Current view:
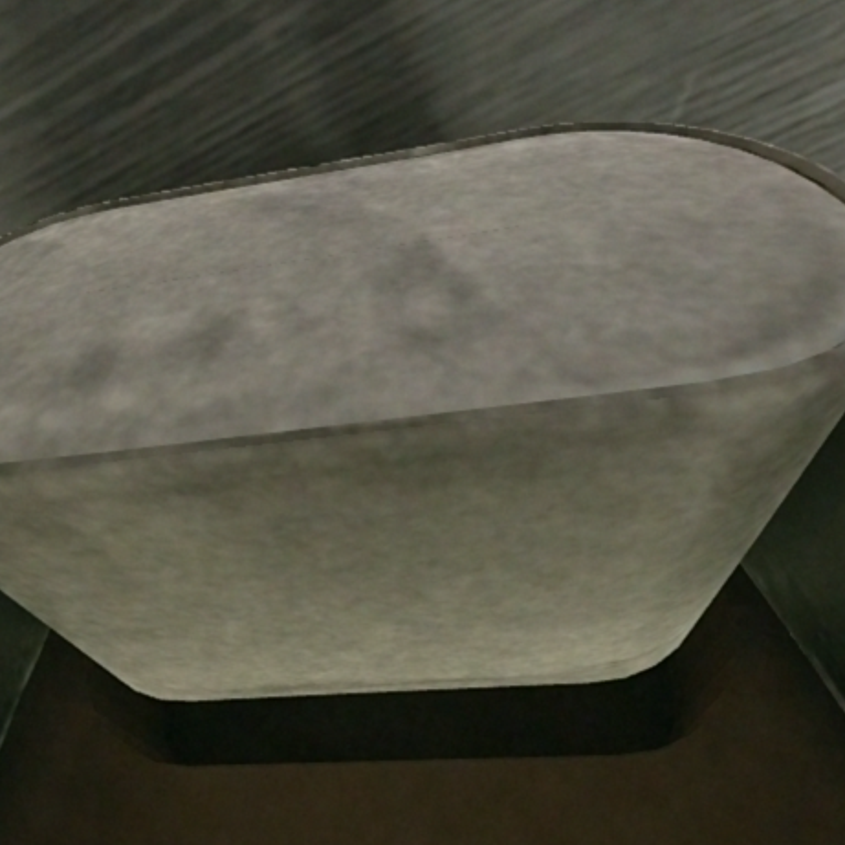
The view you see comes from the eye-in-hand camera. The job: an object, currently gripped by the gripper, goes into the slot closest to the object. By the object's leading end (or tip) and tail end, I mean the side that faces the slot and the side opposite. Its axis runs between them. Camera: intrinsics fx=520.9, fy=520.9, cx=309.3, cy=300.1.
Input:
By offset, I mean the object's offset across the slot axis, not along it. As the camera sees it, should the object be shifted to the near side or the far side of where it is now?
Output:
the near side
